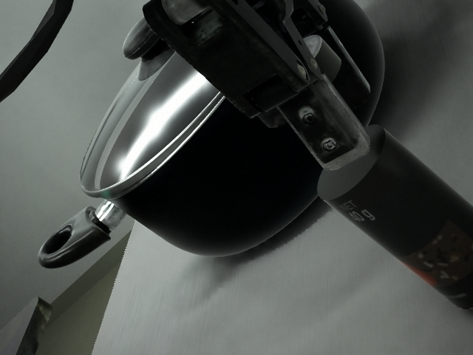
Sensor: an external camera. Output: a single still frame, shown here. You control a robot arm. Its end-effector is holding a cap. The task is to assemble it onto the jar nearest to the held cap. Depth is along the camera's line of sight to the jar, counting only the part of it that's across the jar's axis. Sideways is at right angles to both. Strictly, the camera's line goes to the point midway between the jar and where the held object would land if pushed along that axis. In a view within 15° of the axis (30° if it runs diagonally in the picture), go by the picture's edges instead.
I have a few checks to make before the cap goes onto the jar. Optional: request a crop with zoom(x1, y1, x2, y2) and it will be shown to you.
zoom(193, 0, 473, 280)
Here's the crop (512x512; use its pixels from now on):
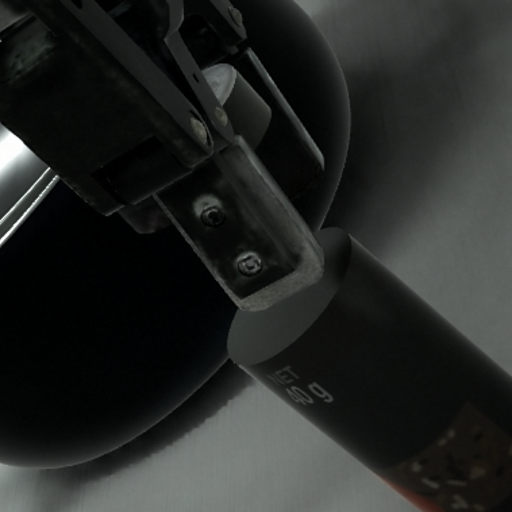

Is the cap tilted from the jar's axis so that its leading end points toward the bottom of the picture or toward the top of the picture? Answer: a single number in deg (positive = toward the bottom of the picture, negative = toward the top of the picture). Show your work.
Leading end at [200, 167]
10 mm back along its center line: [171, 136]
If it were straight, that would be at [168, 140]
The difference has a component of 5.0 px toward the top of the picture
At about 4.54 px/mm, that's 5.0 / 4.54 = 1.1 mm
Its back end leans asin(1.1 / 10) = 6° that way, so its leading end points toward the bottom of the picture
So: +6

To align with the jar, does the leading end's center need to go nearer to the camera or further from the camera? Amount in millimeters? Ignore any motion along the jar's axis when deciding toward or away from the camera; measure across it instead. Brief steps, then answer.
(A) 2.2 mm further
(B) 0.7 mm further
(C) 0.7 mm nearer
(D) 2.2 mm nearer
Leading end at [200, 167], jar at [287, 295]
Gap along the axis ≈ 37.6 mm
Pushed straight on, it lands at [316, 267]
Its miss has a component of 3.9 px nearer to the camera
Scale that way ≈ 1.79 px/mm
Offset = 3.9 / 1.79 = 2.2 mm
So: A

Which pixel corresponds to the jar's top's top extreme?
[344, 229]

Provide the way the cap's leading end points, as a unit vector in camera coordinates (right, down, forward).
[0.68, 0.66, 0.32]
